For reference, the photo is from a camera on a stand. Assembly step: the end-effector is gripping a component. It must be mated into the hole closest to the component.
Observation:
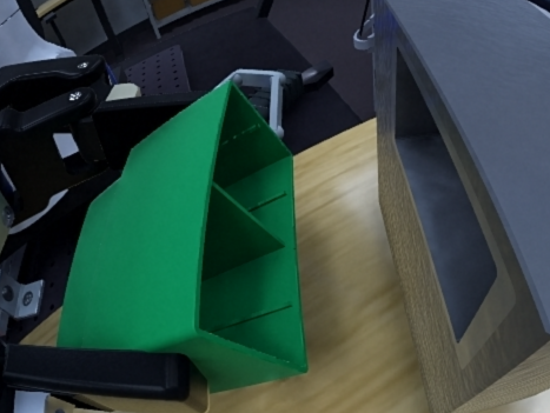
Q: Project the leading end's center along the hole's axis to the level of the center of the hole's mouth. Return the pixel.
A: (429, 181)
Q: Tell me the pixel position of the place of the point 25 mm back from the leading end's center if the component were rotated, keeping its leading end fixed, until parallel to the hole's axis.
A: (156, 233)
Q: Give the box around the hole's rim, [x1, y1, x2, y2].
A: [394, 44, 498, 345]
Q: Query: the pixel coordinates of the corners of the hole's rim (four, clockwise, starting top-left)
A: (396, 44), (498, 273), (457, 345), (394, 140)
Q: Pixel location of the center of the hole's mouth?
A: (427, 180)
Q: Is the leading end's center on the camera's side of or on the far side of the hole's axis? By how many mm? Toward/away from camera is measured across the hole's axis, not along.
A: 2 mm to the camera's side
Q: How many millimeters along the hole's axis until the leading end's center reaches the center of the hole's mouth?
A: 36 mm
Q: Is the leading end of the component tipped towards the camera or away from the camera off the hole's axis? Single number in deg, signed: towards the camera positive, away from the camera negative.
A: 16
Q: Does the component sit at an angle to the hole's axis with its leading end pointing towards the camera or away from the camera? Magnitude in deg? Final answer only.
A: 16° towards
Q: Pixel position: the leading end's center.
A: (258, 210)
